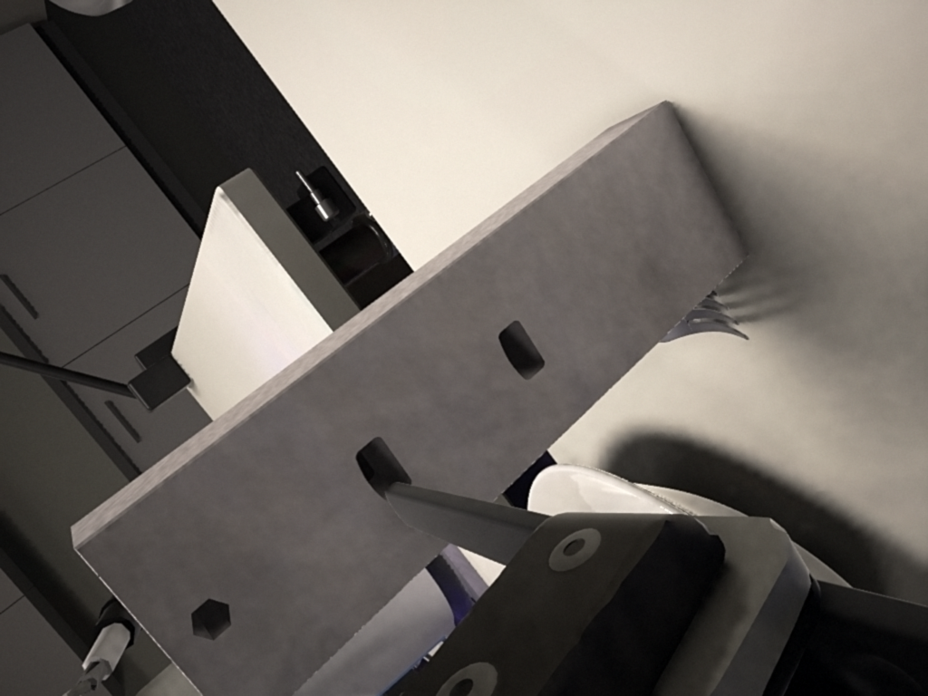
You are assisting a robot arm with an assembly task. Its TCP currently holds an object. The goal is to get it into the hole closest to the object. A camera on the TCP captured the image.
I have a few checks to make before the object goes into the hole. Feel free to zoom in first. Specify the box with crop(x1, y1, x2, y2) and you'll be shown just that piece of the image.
crop(260, 330, 540, 610)
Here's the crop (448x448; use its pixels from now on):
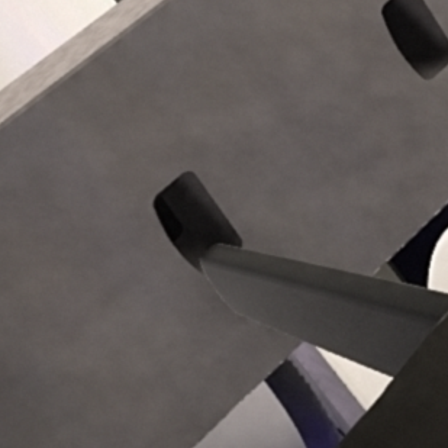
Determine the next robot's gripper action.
Move the object 5 mm toward the top of the picture and 5 mm away from the viewer. Then push it straight in.
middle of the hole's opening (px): [196, 225]
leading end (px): [222, 277]
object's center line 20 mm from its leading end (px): [294, 301]
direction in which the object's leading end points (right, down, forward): [-0.45, 0.05, 0.89]
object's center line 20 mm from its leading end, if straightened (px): [298, 301]
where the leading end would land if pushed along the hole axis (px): [152, 255]
